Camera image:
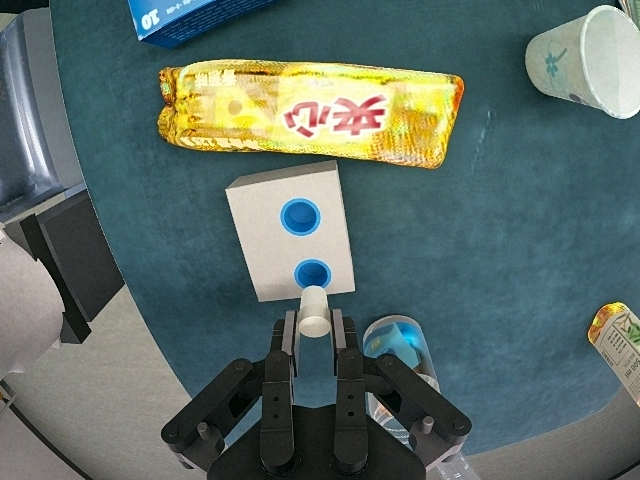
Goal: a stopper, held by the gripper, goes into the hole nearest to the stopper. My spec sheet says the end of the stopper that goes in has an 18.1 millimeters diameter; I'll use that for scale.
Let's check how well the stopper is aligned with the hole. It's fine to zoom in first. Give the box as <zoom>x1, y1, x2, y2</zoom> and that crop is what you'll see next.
<zoom>250, 220, 360, 330</zoom>
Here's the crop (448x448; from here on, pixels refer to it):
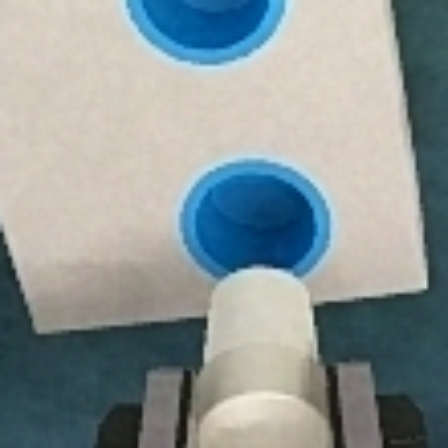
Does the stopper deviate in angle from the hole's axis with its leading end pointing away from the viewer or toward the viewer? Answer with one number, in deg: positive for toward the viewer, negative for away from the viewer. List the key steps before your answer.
If it were straight, the stopper would be seen about 35° from end-on
It's seen about 45° from end-on
Its back end leans 45 - 35 = 10° away from the viewer, so its leading end points toward the viewer
So: +10
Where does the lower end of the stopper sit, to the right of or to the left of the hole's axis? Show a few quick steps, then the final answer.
Leading end at [260, 300], hole at [255, 226]
Gap along the axis ≈ 26.3 mm
Pushed straight in, it lands at [268, 218]
Its miss has a component of 12.3 px to the right
Scale that way ≈ 5.43 px/mm
Offset = 12.3 / 5.43 = 2.3 mm
So: right
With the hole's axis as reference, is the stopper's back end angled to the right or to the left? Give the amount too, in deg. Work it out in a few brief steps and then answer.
Leading end at [260, 300]
30 mm back along its center line: [263, 439]
If it were straight, that would be at [248, 414]
The difference has a component of 17.5 px to the right
At about 6.7 px/mm, that's 17.5 / 6.7 = 2.6 mm
Its back end leans asin(2.6 / 30) = 5° that way, so its leading end points to the left
So: right, 5 degrees
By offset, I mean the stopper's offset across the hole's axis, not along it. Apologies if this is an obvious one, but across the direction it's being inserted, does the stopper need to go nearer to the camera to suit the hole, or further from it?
further
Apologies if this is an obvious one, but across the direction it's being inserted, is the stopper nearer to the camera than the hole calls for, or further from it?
nearer
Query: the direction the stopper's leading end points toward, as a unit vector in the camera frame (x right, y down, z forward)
[-0.03, -0.58, 0.81]
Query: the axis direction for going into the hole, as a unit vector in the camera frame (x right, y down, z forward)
[0.04, -0.43, 0.90]
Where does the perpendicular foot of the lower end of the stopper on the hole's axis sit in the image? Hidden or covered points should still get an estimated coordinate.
[245, 308]
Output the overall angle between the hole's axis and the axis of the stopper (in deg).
11 degrees
